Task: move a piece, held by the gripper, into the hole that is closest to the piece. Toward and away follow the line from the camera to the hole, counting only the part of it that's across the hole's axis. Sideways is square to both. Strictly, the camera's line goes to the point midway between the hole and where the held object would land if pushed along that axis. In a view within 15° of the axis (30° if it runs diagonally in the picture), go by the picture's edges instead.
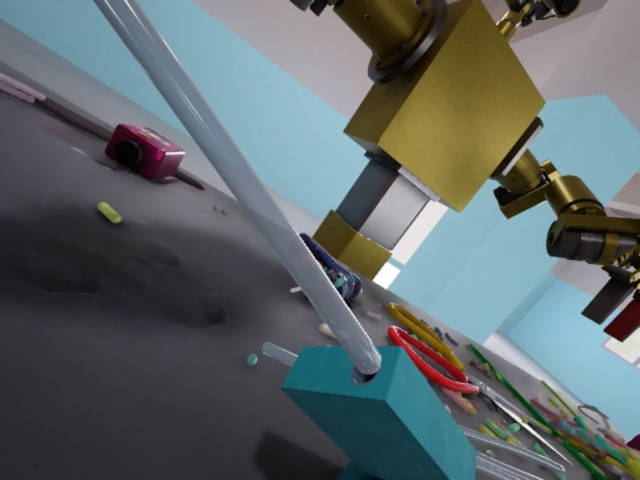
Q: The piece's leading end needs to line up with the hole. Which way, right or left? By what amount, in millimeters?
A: left, 2.0 mm
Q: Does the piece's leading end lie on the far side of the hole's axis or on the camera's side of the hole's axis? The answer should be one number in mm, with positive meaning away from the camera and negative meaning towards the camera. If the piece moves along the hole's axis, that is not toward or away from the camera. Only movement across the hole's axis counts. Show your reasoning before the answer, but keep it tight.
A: Leading end at (374, 368), hole at (365, 369)
Gap along the axis ≈ 0.7 mm
Pushed straight in, it lands at (375, 370)
Its miss has a component of 7.6 px towards the camera
Scale that way ≈ 2.84 px/mm
Offset = 7.6 / 2.84 = 2.7 mm
Final answer: -2.7
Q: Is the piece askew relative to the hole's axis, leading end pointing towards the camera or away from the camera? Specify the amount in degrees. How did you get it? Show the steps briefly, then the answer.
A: Leading end at (374, 368)
50 mm back along its center line: (261, 208)
If it were straight, that would be at (254, 216)
The difference has a component of 4.5 px away from the camera
At about 0.79 px/mm, that's 4.5 / 0.79 = 5.7 mm
Its rear end leans asin(5.7 / 50) = 7° that way, so its leading end points towards the camera
Final answer: towards, 7°
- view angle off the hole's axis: 47°
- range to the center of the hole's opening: 9.0 cm
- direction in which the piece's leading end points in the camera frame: [0.54, 0.81, 0.23]
